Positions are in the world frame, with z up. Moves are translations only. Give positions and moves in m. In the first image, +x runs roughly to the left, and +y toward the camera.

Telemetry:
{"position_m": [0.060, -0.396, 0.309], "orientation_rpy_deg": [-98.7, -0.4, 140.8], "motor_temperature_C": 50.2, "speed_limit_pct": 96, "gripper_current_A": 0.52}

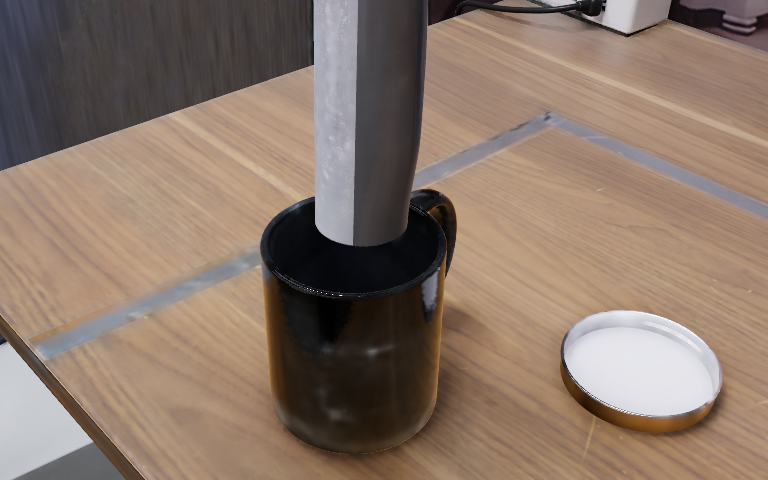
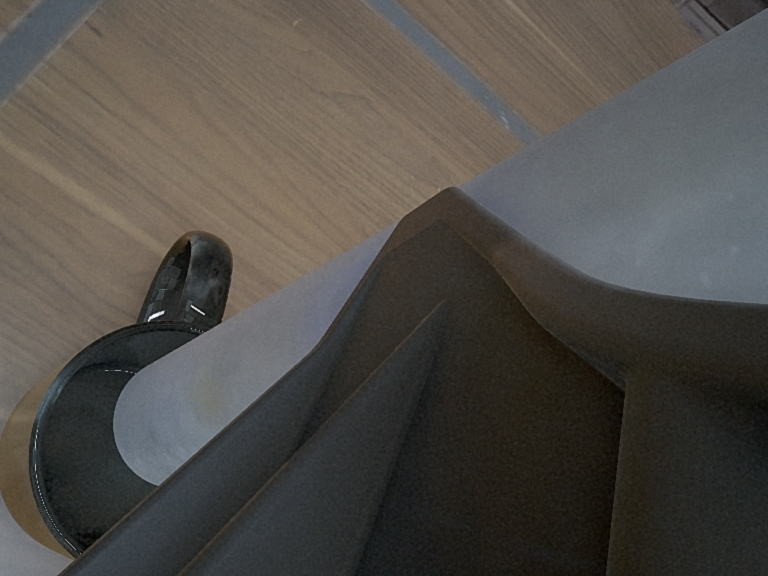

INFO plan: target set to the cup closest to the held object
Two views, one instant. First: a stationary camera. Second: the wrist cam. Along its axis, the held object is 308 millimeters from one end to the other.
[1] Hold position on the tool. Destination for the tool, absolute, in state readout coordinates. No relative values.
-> [0.060, -0.396, 0.309]
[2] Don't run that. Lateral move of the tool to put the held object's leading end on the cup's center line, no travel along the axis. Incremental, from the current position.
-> [0.003, 0.008, 0.000]
